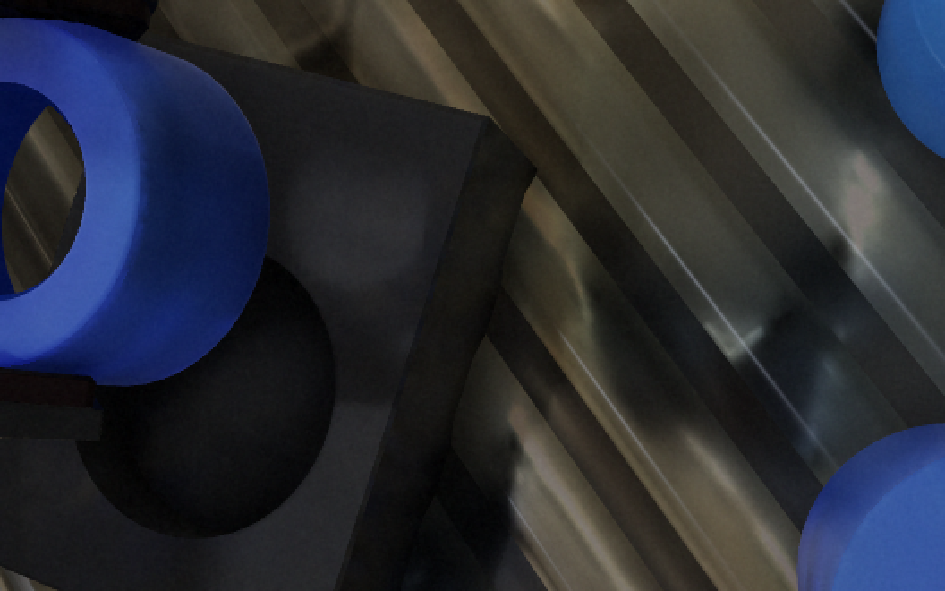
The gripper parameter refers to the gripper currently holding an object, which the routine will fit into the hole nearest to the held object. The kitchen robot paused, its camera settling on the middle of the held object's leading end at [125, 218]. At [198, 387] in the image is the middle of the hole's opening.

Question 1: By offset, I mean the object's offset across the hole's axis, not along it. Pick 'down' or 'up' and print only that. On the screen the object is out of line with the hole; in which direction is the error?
up

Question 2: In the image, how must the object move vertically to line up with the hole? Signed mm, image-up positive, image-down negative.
-20.8 mm

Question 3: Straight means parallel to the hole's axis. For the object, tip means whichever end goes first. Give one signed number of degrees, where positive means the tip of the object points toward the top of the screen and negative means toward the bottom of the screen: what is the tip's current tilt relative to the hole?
5

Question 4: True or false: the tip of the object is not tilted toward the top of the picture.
False

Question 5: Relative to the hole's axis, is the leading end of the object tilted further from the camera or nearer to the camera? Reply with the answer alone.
nearer

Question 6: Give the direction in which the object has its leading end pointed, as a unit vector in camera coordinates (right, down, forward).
[0.27, 0.01, 0.96]

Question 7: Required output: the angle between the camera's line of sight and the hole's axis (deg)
34 degrees

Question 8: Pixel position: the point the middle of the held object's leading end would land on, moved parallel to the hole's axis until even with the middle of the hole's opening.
[217, 251]

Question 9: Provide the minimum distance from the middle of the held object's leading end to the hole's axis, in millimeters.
21.0 mm
